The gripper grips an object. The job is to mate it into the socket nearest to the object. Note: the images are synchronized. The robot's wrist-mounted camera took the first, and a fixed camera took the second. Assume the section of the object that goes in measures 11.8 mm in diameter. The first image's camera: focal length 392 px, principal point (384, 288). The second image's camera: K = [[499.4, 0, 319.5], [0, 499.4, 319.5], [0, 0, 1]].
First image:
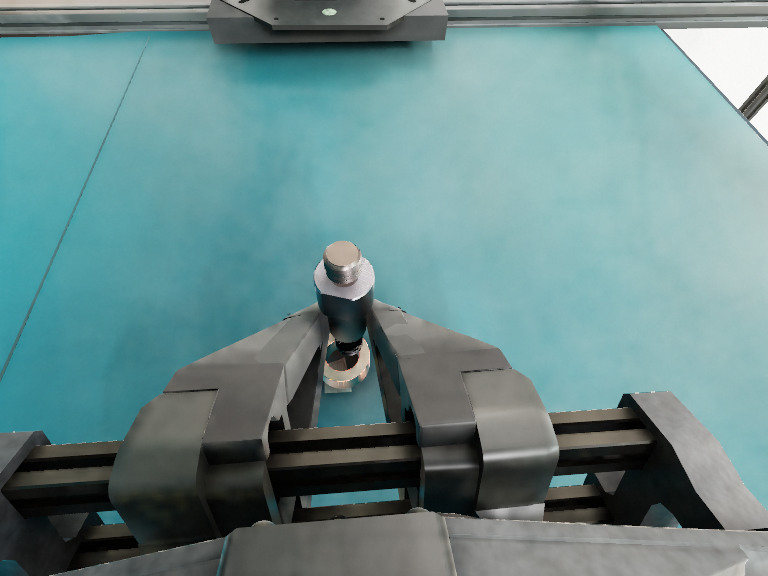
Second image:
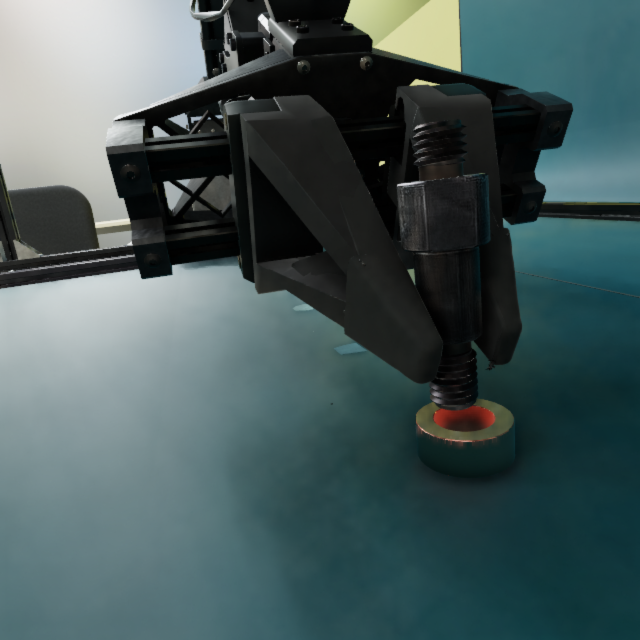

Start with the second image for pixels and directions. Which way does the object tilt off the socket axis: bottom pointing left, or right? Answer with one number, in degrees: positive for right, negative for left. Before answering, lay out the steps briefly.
Bottom at (453, 401)
50 mm back along its center line: (441, 200)
If it were straight, that would be at (443, 200)
The difference has a component of 2.3 px left
At about 4.53 px/mm, that's 2.3 / 4.53 = 0.5 mm
Its rear end leans asin(0.5 / 50) = 1° that way, so its bottom points right
Answer: 1
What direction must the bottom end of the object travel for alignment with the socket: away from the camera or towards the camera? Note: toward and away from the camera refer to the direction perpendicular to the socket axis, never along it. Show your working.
The second image: bottom at (453, 401), socket at (463, 417)
The first image: bottom at (349, 345), socket at (342, 354)
Let g be the gap along the axis, d the offset away from the second image's camera, and s the offset to the right in the second image
s ≈ -2.4 mm
In the second image it looks 3.8 mm out along the axis: 0.89 g + 0.45 d = 3.8
In the first image it looks 3.6 mm out along the axis: 0.39 g - 0.75 d + 0.53 s = 3.6
Solving: g = 6.0 mm, d = -3.4 mm
Answer: Away
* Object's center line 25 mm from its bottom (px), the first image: (347, 318)
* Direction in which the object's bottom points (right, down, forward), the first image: [-0.04, 0.53, 0.84]
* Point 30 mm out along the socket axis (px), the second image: (459, 306)
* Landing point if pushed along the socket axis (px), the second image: (454, 423)
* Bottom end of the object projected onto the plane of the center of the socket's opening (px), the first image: (350, 350)
